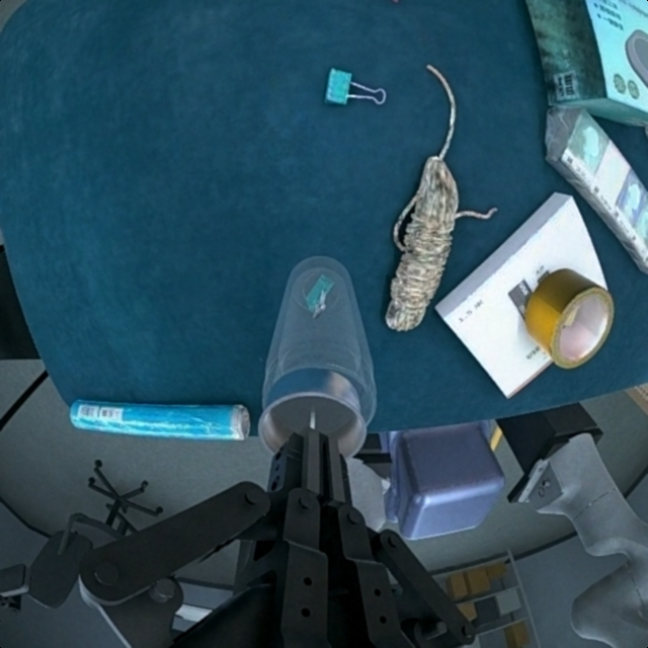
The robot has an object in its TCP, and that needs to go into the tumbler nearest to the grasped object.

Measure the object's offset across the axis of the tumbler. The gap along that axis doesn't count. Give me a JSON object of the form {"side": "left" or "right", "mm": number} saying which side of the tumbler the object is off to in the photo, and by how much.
{"side": "left", "mm": 3.2}
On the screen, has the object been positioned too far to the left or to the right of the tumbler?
It has been positioned too far to the left.
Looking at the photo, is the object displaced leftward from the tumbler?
Yes
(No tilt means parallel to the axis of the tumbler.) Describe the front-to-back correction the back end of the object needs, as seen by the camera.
Leaning away from the camera
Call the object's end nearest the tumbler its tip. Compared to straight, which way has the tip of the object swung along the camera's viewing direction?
Away from the camera
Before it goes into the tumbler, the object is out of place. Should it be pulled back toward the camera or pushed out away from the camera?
Pushed out
